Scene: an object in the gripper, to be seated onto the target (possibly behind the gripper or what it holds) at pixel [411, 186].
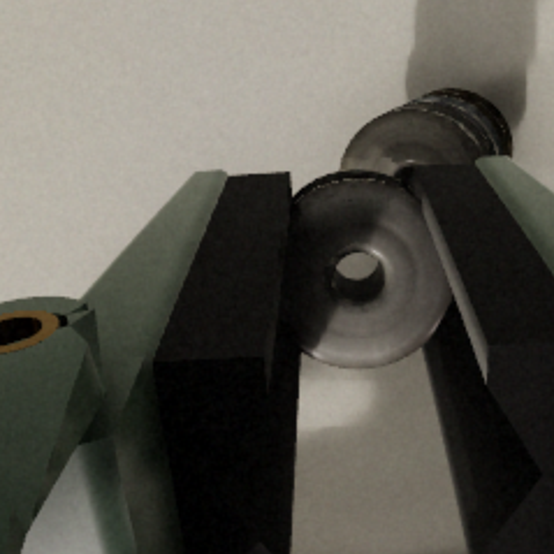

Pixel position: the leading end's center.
[356, 256]
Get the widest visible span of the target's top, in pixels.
154 px
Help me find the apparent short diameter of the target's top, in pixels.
146 px
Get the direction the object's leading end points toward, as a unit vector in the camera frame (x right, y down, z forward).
[0.03, -0.31, 0.95]
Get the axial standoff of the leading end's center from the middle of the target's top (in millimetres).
18.4 mm
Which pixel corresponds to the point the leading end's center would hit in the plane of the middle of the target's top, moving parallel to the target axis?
[387, 222]
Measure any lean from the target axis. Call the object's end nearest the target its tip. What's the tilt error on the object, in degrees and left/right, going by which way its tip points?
16° left
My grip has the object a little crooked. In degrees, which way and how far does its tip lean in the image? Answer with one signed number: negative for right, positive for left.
16°
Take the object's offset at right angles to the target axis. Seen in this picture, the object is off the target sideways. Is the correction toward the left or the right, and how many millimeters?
Toward the right, 3.4 mm
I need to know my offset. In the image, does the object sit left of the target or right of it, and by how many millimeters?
Left of it, 3.4 mm
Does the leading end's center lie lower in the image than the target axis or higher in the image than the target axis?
lower
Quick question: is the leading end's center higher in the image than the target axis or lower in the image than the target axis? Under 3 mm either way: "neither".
lower
